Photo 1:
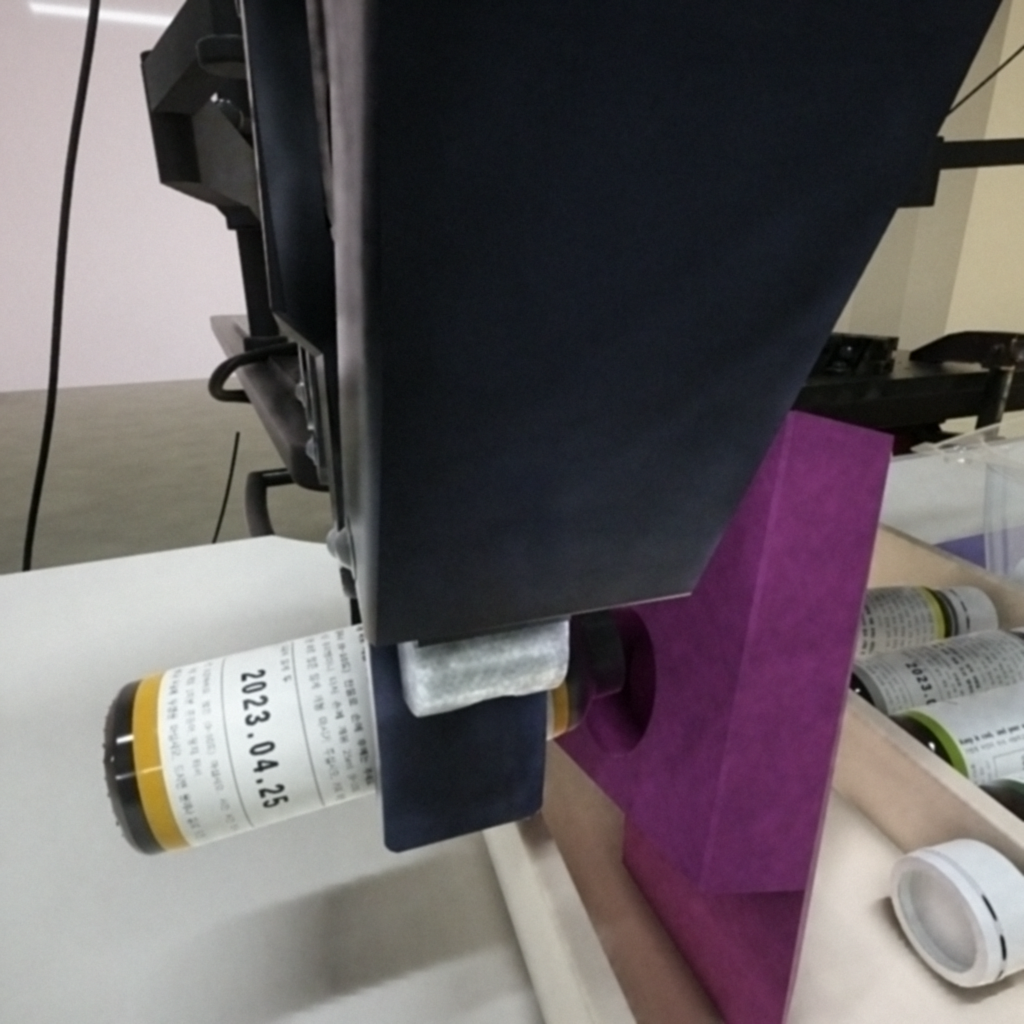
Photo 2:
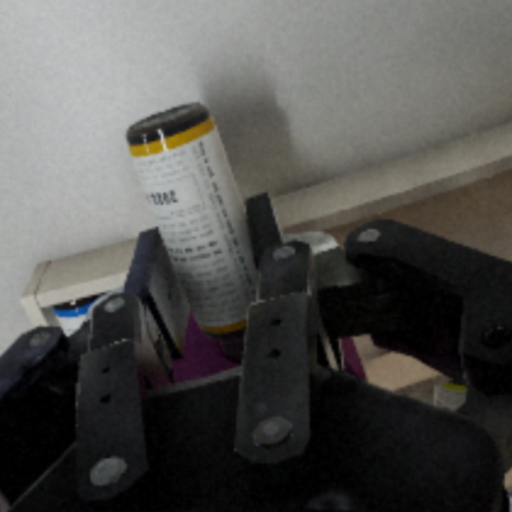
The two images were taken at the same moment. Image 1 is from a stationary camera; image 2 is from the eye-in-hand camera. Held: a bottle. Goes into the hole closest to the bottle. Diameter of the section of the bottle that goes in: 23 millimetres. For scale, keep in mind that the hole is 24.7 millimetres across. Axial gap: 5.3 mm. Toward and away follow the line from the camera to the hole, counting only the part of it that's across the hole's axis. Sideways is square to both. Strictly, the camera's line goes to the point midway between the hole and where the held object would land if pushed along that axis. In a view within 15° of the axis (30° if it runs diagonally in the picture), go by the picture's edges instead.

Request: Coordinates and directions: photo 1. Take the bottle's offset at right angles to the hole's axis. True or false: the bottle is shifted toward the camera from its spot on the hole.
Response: True

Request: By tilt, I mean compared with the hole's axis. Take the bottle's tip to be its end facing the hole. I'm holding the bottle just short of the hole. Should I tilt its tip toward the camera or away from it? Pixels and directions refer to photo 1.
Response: Away from the camera.

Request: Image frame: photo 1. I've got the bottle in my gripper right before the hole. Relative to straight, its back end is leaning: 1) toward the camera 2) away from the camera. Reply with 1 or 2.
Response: 2

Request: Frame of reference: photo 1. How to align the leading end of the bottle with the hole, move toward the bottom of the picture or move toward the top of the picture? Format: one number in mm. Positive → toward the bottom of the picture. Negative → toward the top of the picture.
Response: 6

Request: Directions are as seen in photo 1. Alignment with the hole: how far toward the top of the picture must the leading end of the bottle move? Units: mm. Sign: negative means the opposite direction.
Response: -6

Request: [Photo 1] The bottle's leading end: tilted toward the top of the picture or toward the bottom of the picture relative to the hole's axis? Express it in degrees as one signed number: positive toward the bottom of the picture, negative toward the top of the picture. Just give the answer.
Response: -18.9

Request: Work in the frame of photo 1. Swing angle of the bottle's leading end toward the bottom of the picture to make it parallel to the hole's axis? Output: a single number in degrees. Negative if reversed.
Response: 18.9
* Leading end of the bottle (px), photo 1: (603, 642)
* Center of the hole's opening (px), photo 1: (615, 678)
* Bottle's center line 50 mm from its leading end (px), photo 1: (281, 728)
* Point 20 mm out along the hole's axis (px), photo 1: (504, 670)
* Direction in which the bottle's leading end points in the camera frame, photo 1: [0.95, -0.20, 0.25]
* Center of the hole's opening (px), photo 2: (254, 332)
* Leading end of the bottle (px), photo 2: (248, 341)
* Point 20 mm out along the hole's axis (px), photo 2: (236, 289)
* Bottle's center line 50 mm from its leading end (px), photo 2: (189, 185)
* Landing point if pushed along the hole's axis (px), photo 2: (253, 351)
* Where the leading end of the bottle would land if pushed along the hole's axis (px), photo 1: (631, 644)

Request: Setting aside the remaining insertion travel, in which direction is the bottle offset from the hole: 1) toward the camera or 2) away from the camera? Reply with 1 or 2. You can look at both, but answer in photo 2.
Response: 1

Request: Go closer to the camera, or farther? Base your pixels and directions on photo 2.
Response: Farther.

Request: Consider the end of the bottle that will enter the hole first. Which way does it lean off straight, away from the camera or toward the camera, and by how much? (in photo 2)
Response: Toward the camera, 20.7°

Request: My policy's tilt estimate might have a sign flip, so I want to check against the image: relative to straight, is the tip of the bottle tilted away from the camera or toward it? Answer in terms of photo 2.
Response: The tip is tilted toward the camera.
